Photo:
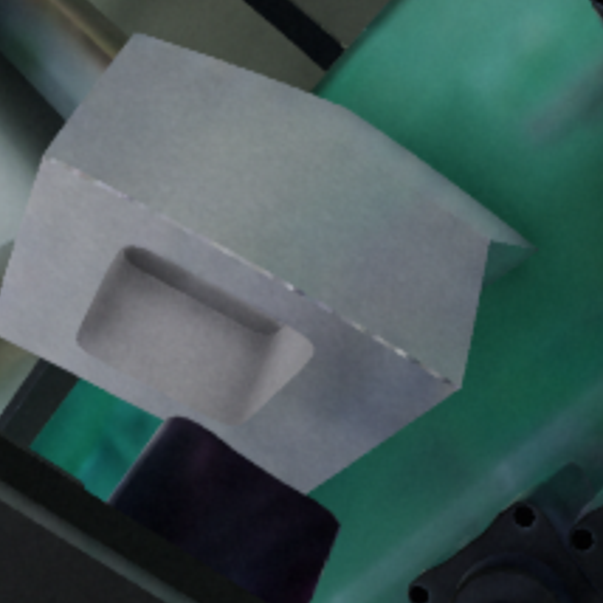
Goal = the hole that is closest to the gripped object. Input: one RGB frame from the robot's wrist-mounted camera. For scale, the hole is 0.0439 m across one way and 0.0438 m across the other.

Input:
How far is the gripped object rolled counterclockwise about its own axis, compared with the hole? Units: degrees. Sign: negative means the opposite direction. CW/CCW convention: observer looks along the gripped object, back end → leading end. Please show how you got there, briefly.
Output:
Across its leading end, its midline runs from (145, 446) to (306, 551)
Matched to the hole, that would run from (147, 444) to (304, 552)
So it's rolled about 3° counterclockwise
Final answer: +3

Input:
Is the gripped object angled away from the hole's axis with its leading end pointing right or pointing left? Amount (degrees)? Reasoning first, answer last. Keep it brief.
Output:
Leading end at (227, 499)
10 mm back along its center line: (204, 540)
If it were straight, that would be at (210, 543)
The difference has a component of 7.1 px left
At about 5.25 px/mm, that's 7.1 / 5.25 = 1.4 mm
Its back end leans asin(1.4 / 10) = 8° that way, so its leading end points right
Final answer: 8° right

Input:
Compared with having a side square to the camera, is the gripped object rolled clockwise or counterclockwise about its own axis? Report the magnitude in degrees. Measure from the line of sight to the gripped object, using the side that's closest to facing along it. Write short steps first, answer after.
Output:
Across its leading end, its midline runs from (145, 446) to (306, 551)
Square to the camera, that would run from (143, 452) to (311, 547)
So it's rolled about 8° clockwise
Final answer: 8° clockwise

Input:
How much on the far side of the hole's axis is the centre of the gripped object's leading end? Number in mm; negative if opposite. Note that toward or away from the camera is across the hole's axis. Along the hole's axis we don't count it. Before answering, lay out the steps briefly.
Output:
Leading end at (227, 499), hole at (186, 344)
Gap along the axis ≈ 29.9 mm
Pushed straight in, it lands at (272, 381)
Its miss has a component of 1.0 px to the far side
Scale that way ≈ 2.69 px/mm
Offset = 1.0 / 2.69 = 0.4 mm
Final answer: +0.4
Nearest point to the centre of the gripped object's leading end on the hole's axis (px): (134, 460)
